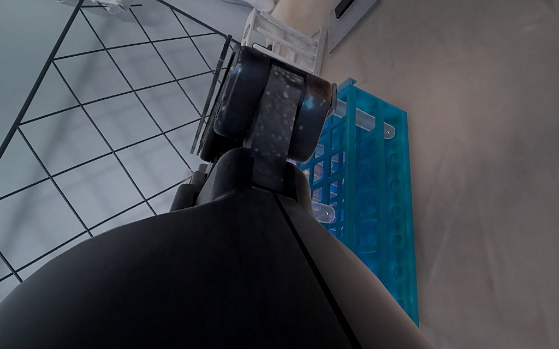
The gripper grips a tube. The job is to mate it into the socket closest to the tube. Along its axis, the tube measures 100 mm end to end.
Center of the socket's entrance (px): [334, 224]
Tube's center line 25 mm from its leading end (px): [301, 208]
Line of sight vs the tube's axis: 54°
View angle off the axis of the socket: 53°
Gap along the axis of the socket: 2.4 mm
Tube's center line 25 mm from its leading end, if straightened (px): [302, 207]
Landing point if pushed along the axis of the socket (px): [336, 216]
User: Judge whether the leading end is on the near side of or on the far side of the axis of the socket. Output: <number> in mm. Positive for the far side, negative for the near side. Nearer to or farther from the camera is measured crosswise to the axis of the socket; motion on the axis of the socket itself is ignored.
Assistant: -0.1
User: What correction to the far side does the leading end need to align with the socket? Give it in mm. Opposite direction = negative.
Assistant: 0.1
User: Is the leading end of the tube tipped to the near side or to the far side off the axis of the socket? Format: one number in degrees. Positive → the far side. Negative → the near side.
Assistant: -1
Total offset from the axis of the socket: 5.3 mm
